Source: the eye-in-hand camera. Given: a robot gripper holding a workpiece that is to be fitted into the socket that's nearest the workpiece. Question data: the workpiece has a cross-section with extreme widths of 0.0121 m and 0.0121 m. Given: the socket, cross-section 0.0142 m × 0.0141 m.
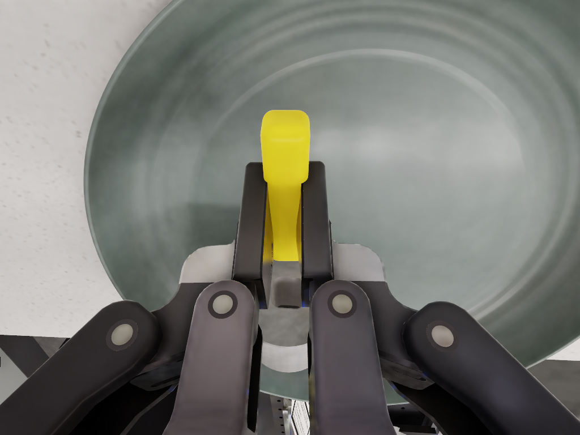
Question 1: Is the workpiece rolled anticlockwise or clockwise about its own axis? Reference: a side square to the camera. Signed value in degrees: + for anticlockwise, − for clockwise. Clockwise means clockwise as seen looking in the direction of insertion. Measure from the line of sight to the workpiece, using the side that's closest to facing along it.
-2

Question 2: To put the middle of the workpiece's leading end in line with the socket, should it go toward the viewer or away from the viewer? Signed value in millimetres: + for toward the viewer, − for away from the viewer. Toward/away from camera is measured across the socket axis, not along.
+2.5

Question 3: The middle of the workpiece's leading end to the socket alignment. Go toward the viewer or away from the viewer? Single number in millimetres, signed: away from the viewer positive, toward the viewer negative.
-2.5

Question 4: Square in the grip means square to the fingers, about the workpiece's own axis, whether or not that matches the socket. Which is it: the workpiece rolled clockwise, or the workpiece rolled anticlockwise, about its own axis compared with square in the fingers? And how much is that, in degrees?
clockwise, 1°

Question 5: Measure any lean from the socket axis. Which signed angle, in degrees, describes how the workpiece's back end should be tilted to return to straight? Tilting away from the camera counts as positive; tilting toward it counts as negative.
-5°

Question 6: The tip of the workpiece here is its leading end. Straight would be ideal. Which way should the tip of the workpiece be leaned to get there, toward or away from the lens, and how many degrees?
Away from the lens, 5°

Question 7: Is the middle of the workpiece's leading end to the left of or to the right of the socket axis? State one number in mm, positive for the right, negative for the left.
0.0
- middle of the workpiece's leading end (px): x=287, y=250
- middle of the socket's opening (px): x=288, y=292
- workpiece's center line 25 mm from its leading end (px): x=286, y=200
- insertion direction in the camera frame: [0.00, 0.61, 0.79]
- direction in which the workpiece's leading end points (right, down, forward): [0.00, 0.68, 0.73]
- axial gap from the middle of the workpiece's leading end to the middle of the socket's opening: 30.0 mm
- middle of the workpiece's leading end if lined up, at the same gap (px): x=287, y=256
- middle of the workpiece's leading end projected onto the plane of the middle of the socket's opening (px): x=288, y=286
